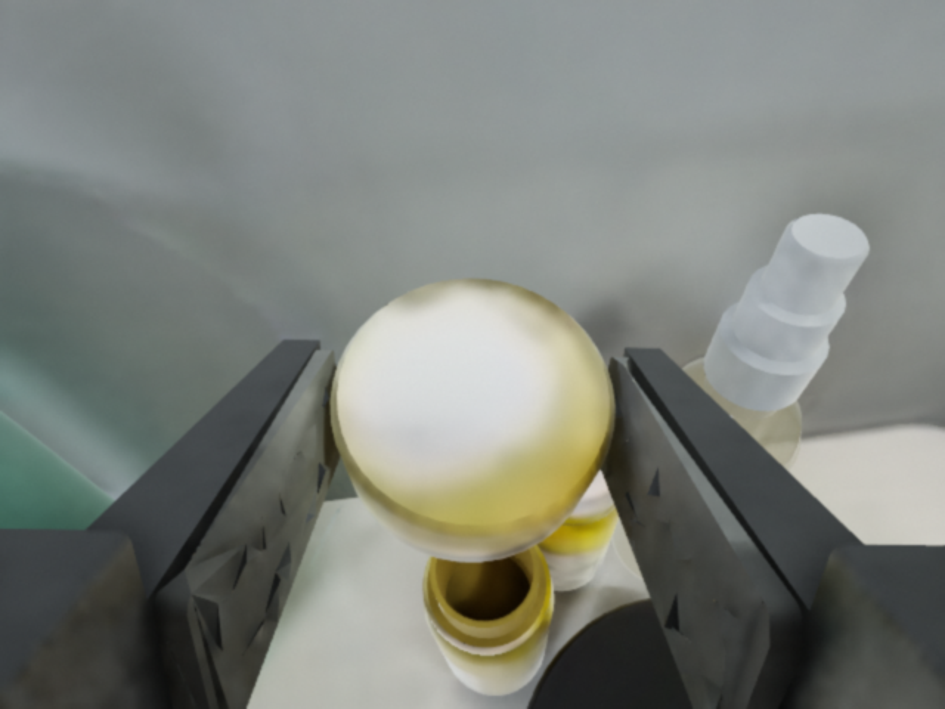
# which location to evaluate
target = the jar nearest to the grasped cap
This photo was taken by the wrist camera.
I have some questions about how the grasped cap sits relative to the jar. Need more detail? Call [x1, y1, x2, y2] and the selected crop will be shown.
[150, 149, 710, 709]
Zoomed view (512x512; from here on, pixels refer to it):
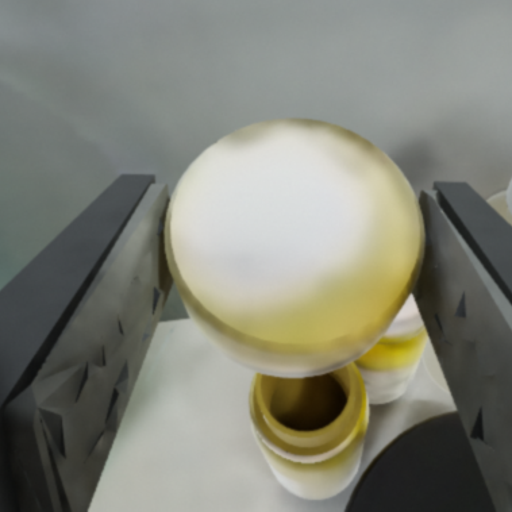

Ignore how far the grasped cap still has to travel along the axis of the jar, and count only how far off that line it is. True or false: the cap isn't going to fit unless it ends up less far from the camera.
False

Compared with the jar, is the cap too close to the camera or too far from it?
Too close

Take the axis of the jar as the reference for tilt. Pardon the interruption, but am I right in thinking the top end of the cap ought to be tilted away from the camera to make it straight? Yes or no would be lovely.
Yes

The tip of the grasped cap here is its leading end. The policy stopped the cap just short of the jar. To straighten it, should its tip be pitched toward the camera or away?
Its tip should be pitched toward the camera.

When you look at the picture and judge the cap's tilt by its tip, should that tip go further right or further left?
The tip should go further right.

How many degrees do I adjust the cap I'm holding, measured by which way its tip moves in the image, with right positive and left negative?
4°
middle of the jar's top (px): (305,383)
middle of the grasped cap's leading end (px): (292,261)
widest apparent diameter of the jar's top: 104 px
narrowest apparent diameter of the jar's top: 100 px
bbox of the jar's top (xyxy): [255, 334, 355, 437]
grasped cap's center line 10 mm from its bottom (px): (294,232)
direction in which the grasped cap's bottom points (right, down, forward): [-0.03, 0.49, 0.87]
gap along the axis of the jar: 71.9 mm
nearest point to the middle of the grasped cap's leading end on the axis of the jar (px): (282,230)
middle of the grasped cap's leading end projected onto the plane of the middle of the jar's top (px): (311,404)
